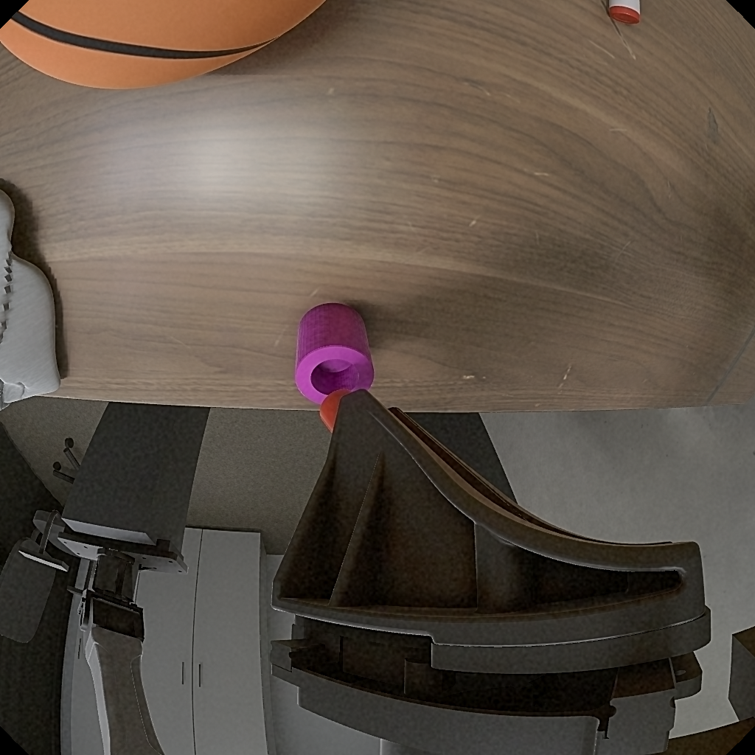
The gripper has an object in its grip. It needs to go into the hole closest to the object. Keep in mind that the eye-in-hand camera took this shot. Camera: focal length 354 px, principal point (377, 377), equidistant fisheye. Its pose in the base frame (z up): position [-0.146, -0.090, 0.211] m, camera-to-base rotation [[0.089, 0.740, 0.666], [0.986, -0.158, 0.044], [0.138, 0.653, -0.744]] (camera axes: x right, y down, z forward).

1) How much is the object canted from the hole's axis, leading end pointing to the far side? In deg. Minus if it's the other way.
11.0
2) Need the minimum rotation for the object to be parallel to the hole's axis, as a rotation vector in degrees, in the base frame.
[23, 8, 0]
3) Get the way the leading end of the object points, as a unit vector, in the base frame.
[0.14, -0.38, -0.91]
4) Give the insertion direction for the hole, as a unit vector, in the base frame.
[0.00, 0.00, -1.00]
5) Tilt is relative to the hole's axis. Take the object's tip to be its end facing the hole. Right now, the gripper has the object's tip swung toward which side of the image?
Left
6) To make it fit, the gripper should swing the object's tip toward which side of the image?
Right
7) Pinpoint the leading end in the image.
(338, 407)
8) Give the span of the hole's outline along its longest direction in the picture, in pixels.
48 px
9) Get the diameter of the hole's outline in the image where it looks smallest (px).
36 px
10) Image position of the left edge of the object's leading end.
(319, 413)
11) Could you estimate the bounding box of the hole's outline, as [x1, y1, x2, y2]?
[310, 359, 359, 395]
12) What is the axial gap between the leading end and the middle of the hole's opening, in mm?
19.0 mm
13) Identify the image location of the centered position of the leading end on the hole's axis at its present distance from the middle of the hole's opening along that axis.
(337, 407)
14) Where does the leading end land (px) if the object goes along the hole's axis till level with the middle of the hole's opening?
(336, 378)
